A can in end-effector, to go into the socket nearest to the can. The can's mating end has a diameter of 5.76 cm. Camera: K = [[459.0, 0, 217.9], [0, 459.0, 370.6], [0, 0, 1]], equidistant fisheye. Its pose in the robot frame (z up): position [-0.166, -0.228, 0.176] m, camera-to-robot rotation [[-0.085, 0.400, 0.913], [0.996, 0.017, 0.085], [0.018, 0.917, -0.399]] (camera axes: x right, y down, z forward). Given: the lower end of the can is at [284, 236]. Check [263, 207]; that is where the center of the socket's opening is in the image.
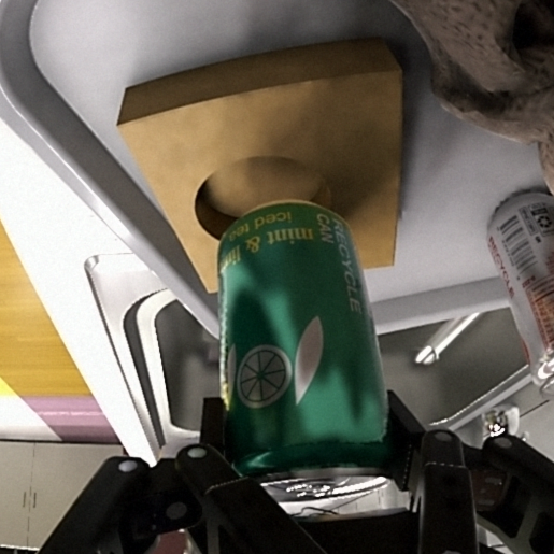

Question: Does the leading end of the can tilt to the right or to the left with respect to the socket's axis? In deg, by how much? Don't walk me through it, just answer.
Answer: 0°

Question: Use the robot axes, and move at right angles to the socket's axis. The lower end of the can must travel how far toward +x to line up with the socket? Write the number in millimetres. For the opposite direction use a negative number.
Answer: -2.3

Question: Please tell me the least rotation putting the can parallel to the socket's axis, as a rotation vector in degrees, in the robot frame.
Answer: [0, 0, 0]

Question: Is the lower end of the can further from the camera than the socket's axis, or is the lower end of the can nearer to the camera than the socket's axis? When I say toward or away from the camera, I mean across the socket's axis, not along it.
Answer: Further

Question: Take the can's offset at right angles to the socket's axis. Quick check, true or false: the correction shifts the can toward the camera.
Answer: True

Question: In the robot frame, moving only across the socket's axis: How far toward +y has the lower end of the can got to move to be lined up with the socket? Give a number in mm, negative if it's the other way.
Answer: -8.6

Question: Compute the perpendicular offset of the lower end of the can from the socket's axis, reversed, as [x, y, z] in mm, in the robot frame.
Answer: [-2.3, -8.6, 0.0]
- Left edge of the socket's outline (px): [195, 216]
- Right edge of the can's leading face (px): [339, 231]
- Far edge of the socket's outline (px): [269, 249]
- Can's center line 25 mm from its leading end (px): [291, 285]
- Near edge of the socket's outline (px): [255, 156]
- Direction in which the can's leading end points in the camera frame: [-0.03, -0.92, 0.40]

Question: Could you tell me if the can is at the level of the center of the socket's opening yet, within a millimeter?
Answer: No
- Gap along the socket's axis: 14.2 mm
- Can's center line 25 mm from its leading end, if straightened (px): [290, 285]
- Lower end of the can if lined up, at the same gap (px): [265, 231]
